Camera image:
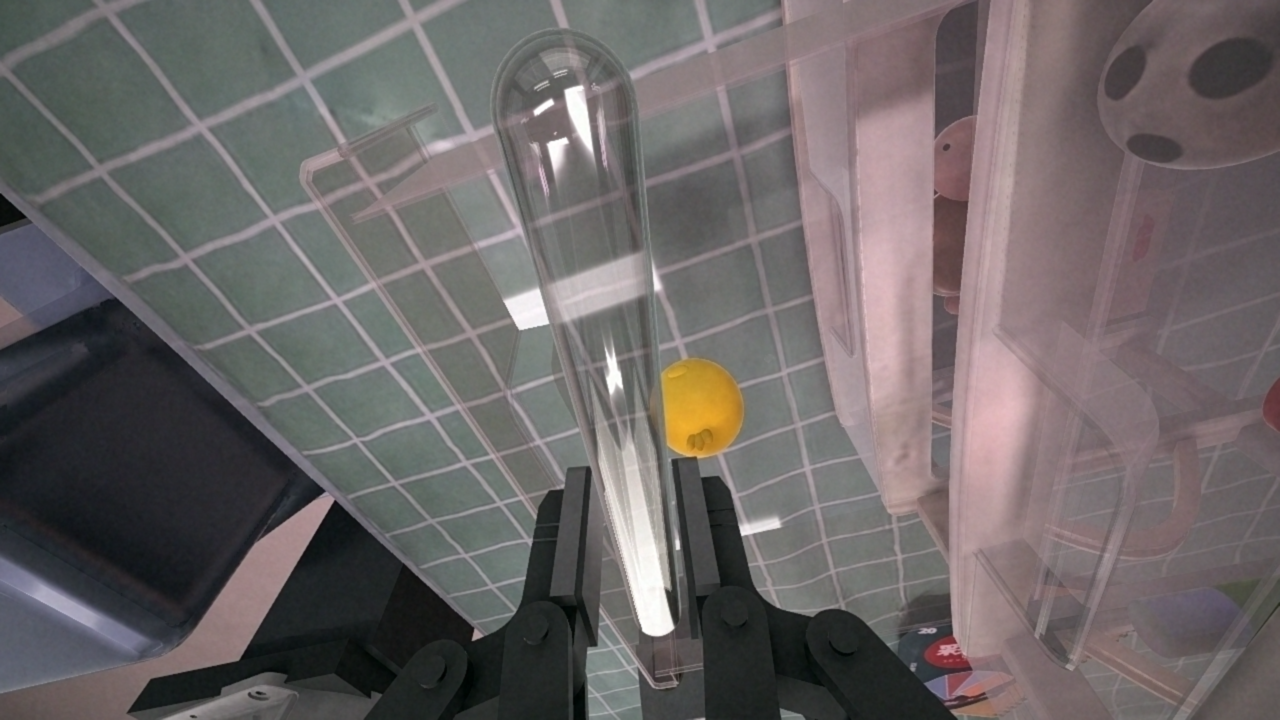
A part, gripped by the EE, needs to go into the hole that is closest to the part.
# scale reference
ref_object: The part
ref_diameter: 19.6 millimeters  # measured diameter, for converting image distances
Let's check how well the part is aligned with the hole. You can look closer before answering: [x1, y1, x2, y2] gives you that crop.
[550, 460, 790, 700]
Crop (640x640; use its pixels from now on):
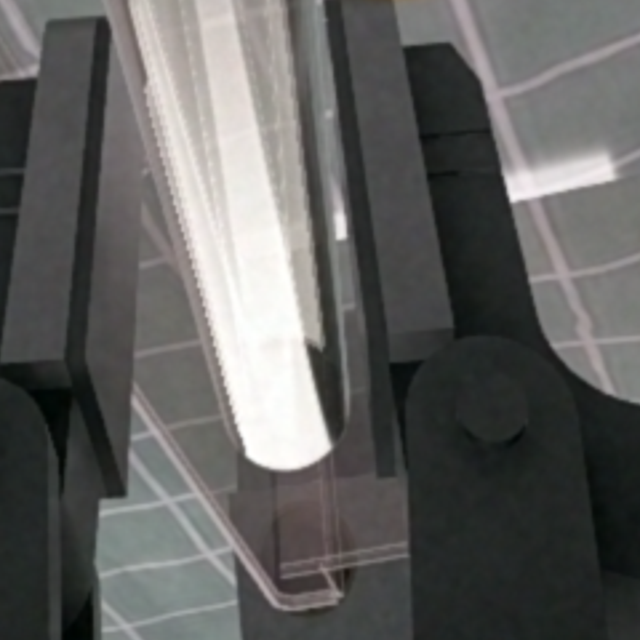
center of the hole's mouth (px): [306, 557]
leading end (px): [285, 400]
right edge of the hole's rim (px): [351, 556]
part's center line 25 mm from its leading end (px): [273, 337]
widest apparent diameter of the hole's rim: 104 px
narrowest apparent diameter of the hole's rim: 89 px
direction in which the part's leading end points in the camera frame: [0.09, 0.70, 0.71]
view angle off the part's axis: 18°
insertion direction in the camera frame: [0.07, 0.66, 0.75]
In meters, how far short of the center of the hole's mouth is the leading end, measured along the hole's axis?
Can't tell exactly from nearly end-on: roughly 0.1440 to 0.1850 m. A look from the side would settle it.
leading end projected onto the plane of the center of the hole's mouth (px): [315, 610]
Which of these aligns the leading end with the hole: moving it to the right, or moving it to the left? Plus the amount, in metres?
left, 0.0019 m
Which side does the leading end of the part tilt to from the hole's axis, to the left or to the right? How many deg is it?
right, 1°
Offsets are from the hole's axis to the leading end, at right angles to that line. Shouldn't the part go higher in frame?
Yes
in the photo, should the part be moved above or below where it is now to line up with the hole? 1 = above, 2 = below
1
